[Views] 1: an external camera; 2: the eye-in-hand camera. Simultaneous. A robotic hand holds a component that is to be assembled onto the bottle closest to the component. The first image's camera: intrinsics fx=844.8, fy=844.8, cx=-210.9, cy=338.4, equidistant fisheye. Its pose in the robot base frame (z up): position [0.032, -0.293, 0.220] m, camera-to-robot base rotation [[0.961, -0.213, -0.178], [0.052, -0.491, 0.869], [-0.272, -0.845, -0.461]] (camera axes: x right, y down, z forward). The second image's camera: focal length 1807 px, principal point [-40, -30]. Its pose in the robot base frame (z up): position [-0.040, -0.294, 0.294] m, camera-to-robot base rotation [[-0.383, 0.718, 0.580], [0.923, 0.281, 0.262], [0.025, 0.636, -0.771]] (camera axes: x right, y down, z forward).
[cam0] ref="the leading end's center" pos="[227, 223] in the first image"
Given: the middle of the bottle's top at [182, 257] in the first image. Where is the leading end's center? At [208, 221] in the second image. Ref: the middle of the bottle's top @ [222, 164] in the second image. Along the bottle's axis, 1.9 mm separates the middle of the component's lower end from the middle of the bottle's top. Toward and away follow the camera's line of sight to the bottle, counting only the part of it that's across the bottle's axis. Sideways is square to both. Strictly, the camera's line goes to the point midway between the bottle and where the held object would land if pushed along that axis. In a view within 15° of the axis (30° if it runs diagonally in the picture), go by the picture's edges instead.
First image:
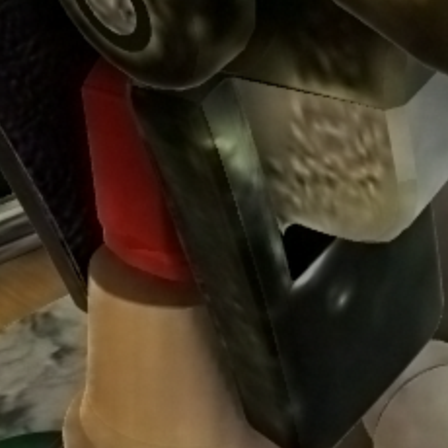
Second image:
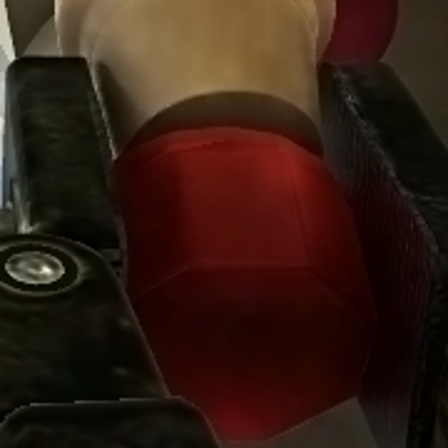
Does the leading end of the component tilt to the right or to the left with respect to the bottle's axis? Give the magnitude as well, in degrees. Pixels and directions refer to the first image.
Left, 1°
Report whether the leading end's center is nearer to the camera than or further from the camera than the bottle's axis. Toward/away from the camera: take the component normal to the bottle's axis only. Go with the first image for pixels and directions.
Further
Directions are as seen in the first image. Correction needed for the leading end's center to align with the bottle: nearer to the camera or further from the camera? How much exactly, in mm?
Nearer, 2.8 mm
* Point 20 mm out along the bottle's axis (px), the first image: [159, 38]
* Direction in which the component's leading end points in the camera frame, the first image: [0.25, 0.85, 0.46]
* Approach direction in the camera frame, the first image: [0.27, 0.84, 0.46]
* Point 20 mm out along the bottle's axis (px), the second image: [257, 348]
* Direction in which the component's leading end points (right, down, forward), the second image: [-0.02, -0.65, 0.76]
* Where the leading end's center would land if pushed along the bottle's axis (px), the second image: [205, 205]
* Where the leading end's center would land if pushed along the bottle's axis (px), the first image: [228, 242]
